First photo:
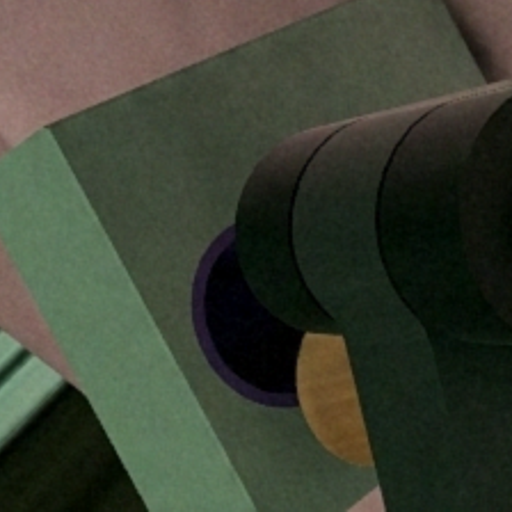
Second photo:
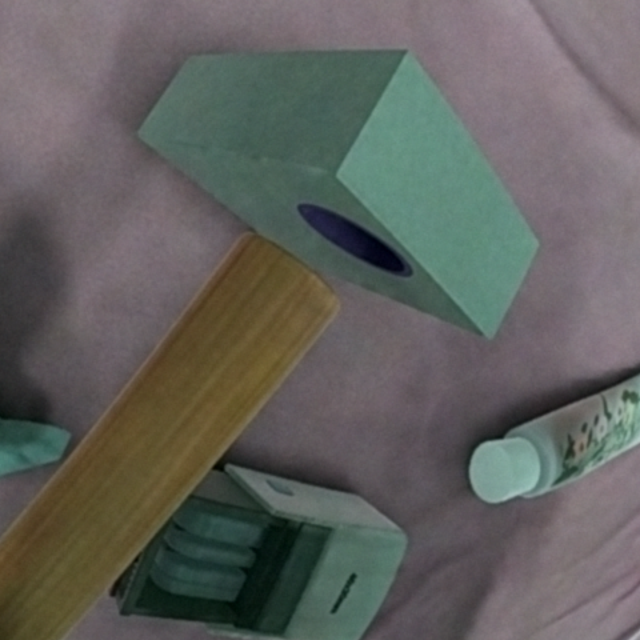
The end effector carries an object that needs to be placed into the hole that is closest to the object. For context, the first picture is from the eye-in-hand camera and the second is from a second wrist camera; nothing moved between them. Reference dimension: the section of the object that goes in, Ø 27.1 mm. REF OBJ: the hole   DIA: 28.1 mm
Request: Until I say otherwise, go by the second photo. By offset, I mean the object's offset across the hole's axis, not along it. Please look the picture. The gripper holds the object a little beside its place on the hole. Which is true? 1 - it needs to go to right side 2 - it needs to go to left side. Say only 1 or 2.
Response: 1
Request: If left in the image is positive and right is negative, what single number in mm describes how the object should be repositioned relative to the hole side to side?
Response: -8.9 mm
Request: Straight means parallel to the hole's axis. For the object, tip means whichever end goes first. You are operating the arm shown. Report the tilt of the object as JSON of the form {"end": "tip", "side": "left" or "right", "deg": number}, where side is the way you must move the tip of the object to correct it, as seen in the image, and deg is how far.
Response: {"end": "tip", "side": "left", "deg": 6}
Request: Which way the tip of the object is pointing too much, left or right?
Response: It points too much to the right.
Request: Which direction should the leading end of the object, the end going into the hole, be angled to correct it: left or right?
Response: left
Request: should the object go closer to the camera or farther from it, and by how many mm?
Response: farther from the camera, 12.5 mm
